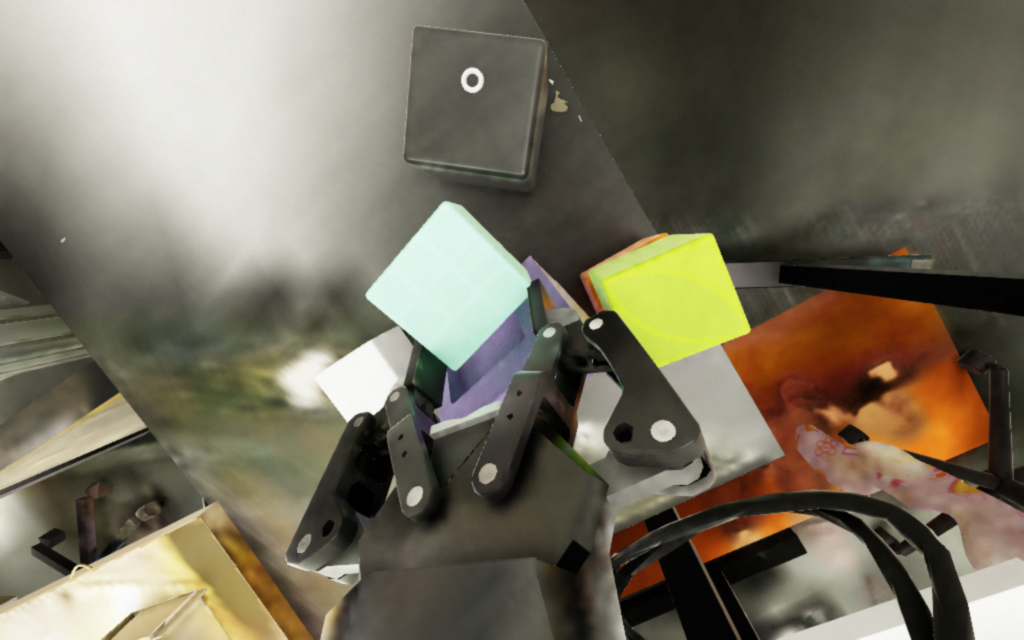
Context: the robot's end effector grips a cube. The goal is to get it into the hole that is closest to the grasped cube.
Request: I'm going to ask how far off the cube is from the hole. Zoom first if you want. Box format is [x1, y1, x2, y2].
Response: [390, 110, 750, 470]
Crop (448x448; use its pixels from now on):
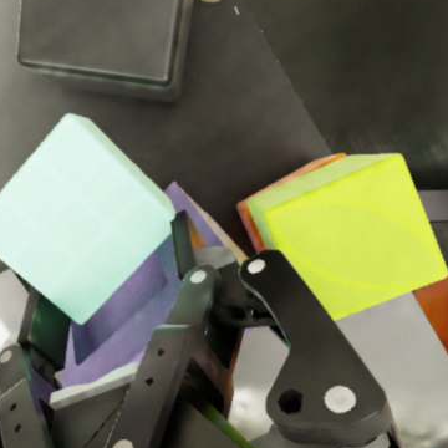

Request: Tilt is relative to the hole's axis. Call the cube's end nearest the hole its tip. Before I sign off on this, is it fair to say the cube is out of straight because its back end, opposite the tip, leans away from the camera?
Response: Yes

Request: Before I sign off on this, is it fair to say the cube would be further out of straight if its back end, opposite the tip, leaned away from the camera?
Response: Yes

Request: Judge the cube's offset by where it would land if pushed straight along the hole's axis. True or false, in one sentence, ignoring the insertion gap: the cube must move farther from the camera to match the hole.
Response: True, it must move farther from the camera.
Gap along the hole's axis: 15 mm

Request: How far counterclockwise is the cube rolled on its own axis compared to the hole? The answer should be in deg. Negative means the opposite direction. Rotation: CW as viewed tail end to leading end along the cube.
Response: +2

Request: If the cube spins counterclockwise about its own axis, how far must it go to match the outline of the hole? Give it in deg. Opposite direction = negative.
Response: -2

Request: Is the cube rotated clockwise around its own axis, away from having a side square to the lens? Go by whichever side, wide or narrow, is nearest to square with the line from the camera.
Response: Yes
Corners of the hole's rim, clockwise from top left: (67, 300), (143, 227), (169, 282), (76, 368)
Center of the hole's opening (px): (112, 292)

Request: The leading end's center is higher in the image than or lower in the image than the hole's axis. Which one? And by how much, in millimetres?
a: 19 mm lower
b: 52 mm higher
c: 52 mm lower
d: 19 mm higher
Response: d

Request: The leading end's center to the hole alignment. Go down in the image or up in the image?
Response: Down
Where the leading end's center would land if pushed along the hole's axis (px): (153, 276)
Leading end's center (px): (131, 258)
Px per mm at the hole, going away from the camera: 0.9
